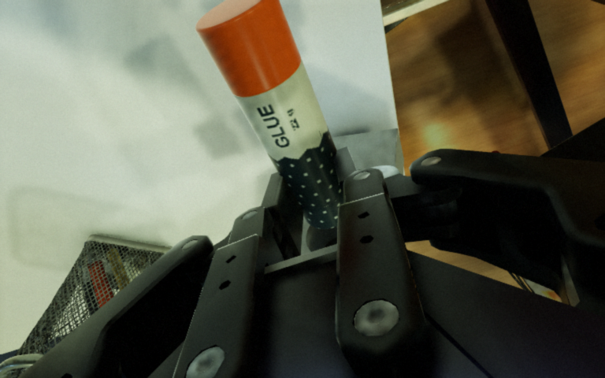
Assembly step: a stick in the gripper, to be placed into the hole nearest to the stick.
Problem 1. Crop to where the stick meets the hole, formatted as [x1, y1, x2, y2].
[140, 48, 470, 378]
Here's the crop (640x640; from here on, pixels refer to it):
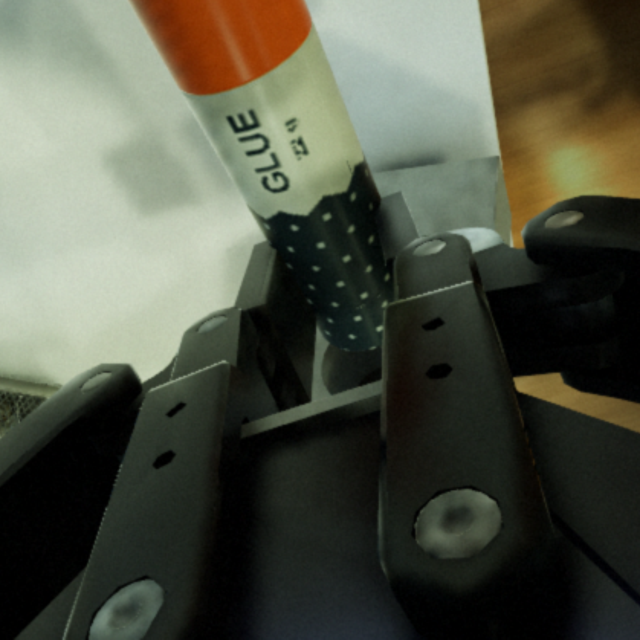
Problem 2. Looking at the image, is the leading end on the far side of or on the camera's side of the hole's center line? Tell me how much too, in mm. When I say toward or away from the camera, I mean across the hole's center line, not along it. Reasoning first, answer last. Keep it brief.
Leading end at (367, 309), hole at (374, 358)
Gap along the axis ≈ 24.5 mm
Pushed straight in, it lands at (393, 364)
Its miss has a component of 13.3 px towards the camera
Scale that way ≈ 2.88 px/mm
Offset = 13.3 / 2.88 = 4.6 mm
Final answer: camera's side, 4.6 mm
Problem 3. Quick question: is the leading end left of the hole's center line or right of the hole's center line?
right
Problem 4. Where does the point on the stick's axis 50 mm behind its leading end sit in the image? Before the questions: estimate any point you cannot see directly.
(289, 153)
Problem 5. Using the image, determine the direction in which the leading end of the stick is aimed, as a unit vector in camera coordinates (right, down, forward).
[0.36, 0.65, 0.66]
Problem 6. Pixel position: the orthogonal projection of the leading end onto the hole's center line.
(346, 304)
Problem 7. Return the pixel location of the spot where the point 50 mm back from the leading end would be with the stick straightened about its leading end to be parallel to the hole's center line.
(292, 153)
